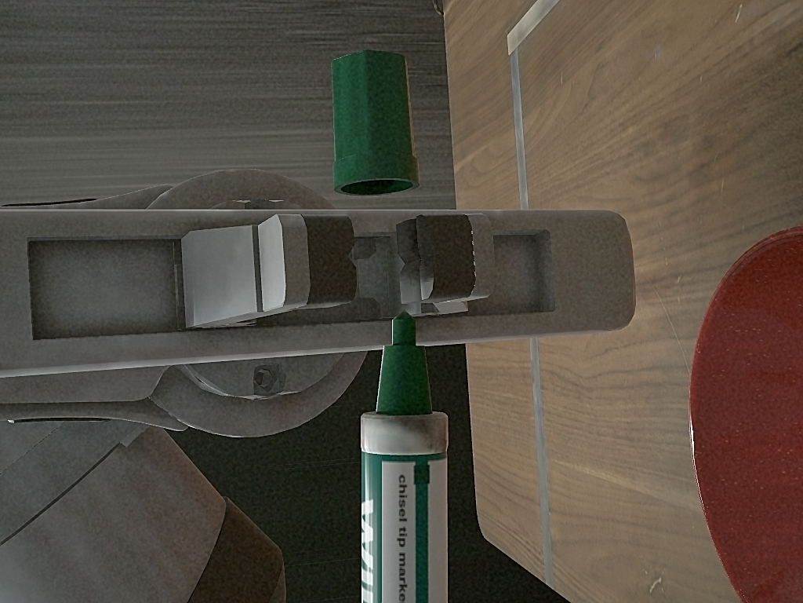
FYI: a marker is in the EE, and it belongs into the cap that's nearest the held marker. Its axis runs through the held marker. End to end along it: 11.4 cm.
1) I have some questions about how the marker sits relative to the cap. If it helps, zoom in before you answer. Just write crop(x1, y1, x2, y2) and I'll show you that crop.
crop(120, 0, 610, 490)
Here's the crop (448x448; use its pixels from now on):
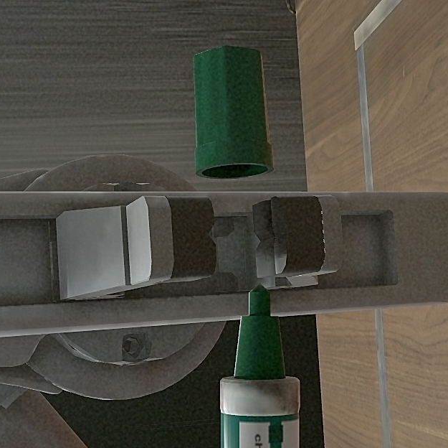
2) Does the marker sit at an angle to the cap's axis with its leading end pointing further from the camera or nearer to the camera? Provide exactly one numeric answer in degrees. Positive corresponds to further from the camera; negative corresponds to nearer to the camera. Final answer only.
0
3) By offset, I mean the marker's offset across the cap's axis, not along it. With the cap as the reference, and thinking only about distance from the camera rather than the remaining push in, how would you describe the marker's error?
Closer to the camera than the target
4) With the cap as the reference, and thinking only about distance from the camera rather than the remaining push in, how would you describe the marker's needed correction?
Further from the camera
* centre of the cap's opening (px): (234, 171)
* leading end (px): (259, 283)
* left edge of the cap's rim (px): (201, 173)
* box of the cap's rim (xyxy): [201, 164, 267, 177]
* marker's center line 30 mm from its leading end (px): (259, 425)
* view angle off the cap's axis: 79°
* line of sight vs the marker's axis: 87°
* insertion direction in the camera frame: [-0.06, -1.00, 0.07]
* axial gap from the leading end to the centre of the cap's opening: 25.9 mm
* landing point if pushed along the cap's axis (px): (252, 162)
